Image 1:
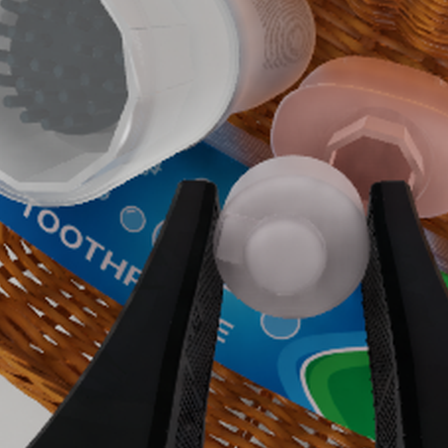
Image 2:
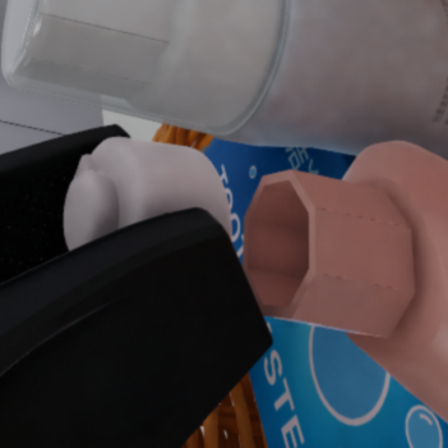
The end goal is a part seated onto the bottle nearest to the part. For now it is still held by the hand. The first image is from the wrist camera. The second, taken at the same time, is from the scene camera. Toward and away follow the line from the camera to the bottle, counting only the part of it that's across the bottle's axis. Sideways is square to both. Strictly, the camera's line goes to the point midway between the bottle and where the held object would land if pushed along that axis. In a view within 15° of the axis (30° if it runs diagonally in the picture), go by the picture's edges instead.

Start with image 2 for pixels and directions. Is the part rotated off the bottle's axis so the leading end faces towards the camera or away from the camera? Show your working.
If it were straight, the part would be seen about 67° from end-on
It's seen about 59° from end-on
Its back end leans 67 - 59 = 8° towards the camera, so its leading end points away from the camera
So: Away

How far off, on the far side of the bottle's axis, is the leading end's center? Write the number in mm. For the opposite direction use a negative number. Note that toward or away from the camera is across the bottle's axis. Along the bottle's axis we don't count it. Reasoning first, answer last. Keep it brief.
Image 2: leading end at x=188, y=231, bottle at x=276, y=243
Image 1: leading end at x=294, y=221, bottle at x=369, y=181
Let g be the gap along the axis, d the offset away from image 2's camera, and s the offset downward in image 2
s ≈ 0.8 mm
In image 2 it looks 12.8 mm out along the axis: 0.87 g + 0.49 d = 12.8
In image 1 it looks -11.3 mm across the axis (right is positive): -0.82 d + 0.57 s = -11.3
Solving: g = 6.6 mm, d = 14.3 mm
So: 14.3
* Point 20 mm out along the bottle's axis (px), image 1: x=360, y=215
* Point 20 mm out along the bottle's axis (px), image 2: x=138, y=215
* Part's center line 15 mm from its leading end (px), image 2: x=100, y=221
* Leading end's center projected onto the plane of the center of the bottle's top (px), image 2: x=228, y=239
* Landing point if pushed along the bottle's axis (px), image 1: x=300, y=210

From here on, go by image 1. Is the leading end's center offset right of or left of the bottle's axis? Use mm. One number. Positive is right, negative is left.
-9.9

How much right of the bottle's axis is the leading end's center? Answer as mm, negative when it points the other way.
-9.9
